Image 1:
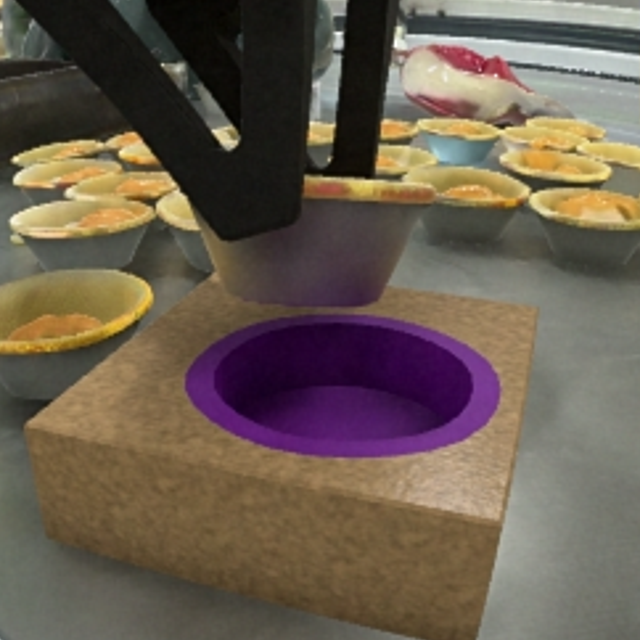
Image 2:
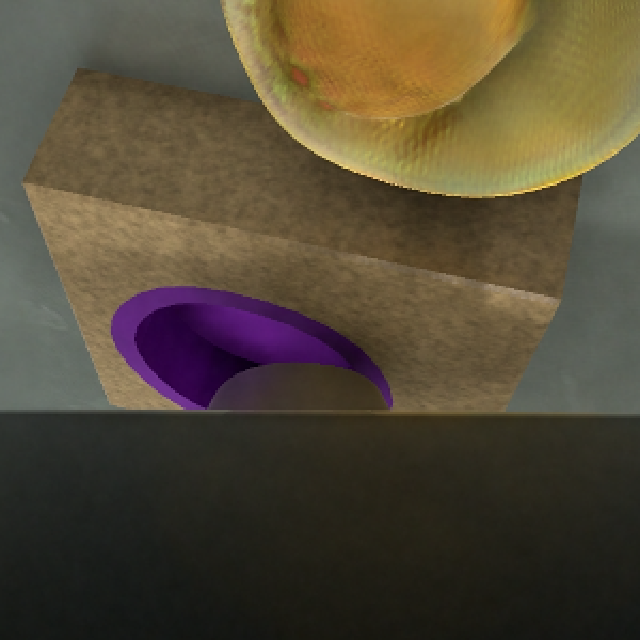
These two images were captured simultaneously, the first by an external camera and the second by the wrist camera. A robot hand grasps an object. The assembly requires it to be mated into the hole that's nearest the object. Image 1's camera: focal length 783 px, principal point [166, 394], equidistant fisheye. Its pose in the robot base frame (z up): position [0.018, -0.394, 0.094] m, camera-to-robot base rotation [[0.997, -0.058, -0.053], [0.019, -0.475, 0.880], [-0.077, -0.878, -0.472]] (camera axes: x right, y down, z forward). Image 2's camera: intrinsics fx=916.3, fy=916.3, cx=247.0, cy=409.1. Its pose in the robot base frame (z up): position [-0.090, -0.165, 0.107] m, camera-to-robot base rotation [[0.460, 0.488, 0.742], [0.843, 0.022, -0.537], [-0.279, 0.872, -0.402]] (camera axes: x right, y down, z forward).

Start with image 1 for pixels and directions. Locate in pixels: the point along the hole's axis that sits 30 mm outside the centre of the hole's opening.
[346, 220]
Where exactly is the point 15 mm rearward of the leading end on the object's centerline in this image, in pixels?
[305, 224]
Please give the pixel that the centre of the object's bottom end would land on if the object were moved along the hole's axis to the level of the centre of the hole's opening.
[302, 339]
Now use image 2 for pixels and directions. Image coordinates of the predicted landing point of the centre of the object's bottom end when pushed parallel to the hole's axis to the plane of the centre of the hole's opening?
[309, 358]
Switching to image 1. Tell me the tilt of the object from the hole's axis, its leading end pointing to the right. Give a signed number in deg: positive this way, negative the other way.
-3
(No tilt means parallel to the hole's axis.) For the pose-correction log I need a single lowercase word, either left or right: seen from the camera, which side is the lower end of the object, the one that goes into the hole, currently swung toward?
left
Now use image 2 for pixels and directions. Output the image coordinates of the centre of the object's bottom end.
[296, 400]
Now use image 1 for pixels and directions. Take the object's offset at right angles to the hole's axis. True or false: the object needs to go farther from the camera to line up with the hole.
False
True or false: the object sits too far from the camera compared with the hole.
True
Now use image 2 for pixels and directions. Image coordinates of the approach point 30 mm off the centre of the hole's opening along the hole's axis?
[203, 509]
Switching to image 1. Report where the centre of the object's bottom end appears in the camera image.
[301, 298]
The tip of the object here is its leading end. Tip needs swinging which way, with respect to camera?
Away from the camera.
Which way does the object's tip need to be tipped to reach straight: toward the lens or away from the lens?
Away from the lens, by 15°.
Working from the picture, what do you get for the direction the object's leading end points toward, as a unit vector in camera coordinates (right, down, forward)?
[-0.02, 0.97, 0.24]
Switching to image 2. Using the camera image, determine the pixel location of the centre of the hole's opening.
[247, 373]
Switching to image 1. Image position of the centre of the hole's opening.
[343, 374]
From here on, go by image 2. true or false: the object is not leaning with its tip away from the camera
false
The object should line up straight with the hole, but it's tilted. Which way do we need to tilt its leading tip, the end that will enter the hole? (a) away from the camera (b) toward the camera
b
